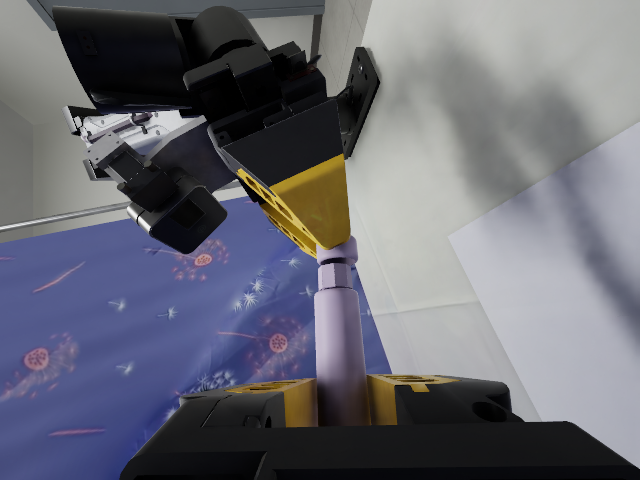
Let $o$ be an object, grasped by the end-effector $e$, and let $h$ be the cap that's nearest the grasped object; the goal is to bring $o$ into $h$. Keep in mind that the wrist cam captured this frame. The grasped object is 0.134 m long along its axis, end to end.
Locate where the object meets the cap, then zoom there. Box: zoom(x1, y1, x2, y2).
zoom(260, 210, 430, 380)
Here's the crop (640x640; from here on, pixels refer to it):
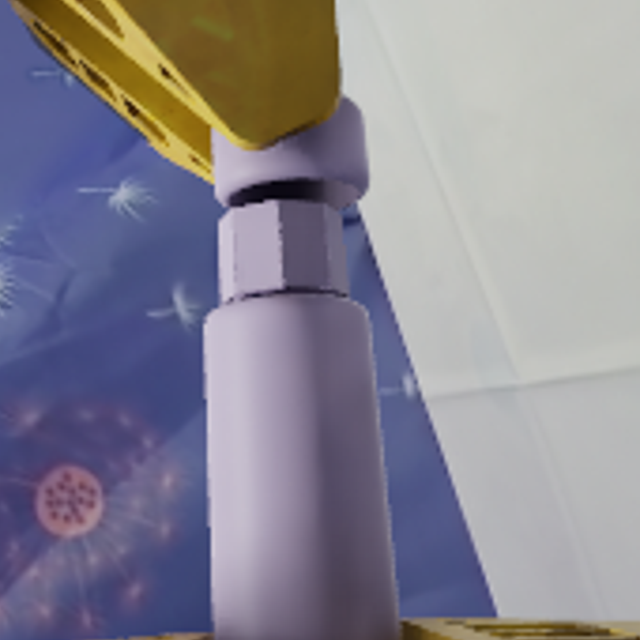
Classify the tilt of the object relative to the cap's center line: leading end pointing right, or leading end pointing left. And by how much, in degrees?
0.3 deg right
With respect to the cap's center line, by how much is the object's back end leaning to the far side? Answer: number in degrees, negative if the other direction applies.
-1.2
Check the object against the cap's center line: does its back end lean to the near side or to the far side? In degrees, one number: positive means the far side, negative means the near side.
-1.2
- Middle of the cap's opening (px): (293, 198)
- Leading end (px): (279, 218)
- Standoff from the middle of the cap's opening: 2.8 mm
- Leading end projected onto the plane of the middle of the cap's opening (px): (278, 199)
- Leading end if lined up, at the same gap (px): (294, 218)
